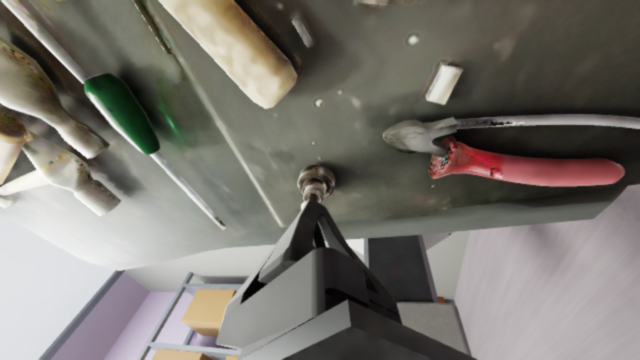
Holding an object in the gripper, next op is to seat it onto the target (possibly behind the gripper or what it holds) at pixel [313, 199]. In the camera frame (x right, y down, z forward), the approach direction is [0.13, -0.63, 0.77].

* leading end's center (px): [308, 204]
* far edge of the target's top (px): [311, 206]
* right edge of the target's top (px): [323, 201]
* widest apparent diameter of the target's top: 21 px
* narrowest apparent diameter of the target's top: 15 px
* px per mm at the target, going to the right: 1.3
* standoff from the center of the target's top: 7.9 mm
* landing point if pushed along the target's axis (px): [310, 197]

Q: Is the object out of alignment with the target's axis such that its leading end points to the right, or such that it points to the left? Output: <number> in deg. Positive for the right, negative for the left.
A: -17

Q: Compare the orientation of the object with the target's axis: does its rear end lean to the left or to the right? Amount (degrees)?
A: right, 17°

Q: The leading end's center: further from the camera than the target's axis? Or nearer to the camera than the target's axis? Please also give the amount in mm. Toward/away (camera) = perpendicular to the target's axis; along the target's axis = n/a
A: nearer, 1.4 mm
